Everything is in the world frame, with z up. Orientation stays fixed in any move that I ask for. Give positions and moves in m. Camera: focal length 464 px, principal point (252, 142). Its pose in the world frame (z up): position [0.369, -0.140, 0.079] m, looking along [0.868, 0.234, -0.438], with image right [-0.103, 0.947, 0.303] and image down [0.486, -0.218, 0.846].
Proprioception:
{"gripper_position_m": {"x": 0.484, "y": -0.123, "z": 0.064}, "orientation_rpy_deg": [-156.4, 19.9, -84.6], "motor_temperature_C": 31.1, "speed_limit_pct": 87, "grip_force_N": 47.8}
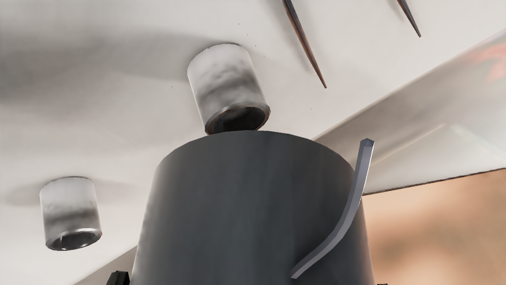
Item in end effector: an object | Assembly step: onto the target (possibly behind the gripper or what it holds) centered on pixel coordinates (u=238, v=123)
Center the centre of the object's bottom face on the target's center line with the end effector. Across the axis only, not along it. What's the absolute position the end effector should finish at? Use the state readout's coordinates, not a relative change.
{"x": 0.477, "y": -0.123, "z": 0.064}

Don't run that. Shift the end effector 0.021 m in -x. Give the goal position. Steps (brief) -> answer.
Now at {"x": 0.484, "y": -0.123, "z": 0.064}
Move by {"x": -0.021, "y": 0.000, "z": 0.000}
x: 0.484 - 0.021 = 0.463
y: -0.123 + 0.000 = -0.123
z: 0.064 + 0.000 = 0.064
Final answer: {"x": 0.463, "y": -0.123, "z": 0.064}

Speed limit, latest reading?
87%
